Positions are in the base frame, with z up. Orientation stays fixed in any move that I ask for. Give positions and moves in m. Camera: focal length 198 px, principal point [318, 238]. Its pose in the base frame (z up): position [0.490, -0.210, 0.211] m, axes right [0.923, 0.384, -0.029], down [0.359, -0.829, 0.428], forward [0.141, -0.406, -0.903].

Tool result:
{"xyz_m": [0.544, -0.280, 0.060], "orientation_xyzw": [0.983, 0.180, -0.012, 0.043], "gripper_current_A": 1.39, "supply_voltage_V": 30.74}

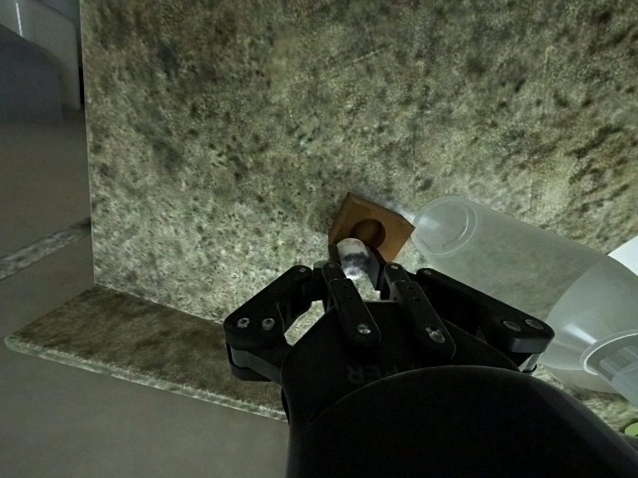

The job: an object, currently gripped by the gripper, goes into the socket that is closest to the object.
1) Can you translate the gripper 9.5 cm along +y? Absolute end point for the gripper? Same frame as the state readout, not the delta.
[0.544, -0.185, 0.060]
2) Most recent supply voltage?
30.74 V
